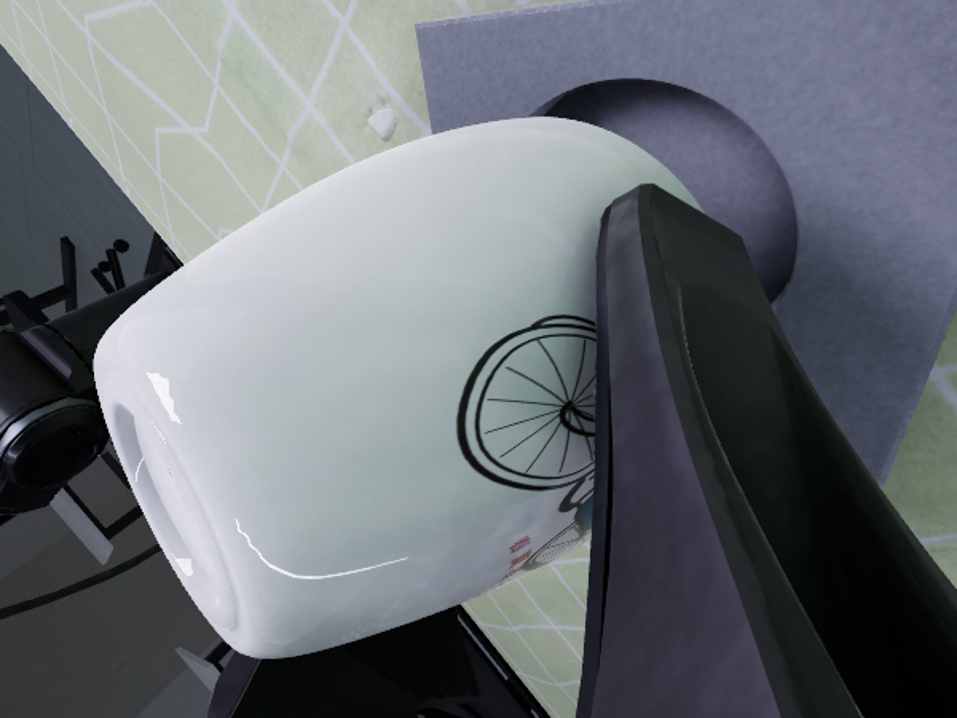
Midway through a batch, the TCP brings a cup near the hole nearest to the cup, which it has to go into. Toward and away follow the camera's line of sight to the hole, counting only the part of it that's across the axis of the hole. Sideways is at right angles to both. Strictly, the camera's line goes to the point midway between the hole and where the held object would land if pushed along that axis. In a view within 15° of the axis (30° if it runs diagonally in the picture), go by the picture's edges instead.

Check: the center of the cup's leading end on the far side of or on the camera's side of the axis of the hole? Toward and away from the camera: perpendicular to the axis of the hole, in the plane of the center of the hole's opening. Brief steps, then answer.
Leading end at x=542, y=314, hole at x=618, y=242
Gap along the axis ≈ 40.3 mm
Pushed straight in, it lands at x=620, y=239
Its miss has a component of 3.5 px towards the camera
Scale that way ≈ 3.57 px/mm
Offset = 3.5 / 3.57 = 1.0 mm
Answer: camera's side
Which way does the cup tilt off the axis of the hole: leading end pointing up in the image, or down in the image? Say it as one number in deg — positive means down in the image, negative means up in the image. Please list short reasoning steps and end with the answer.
Leading end at x=542, y=314
50 mm back along its center line: x=342, y=413
If it were straight, that would be at x=378, y=472
The difference has a component of 67.2 px up in the image
At about 6.74 px/mm, that's 67.2 / 6.74 = 10.0 mm
Its rear end leans asin(10.0 / 50) = 12° that way, so its leading end points down in the image
Answer: 12
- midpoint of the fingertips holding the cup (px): x=482, y=333
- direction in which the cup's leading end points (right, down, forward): [0.69, -0.34, 0.64]
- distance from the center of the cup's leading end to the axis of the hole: 1.0 mm
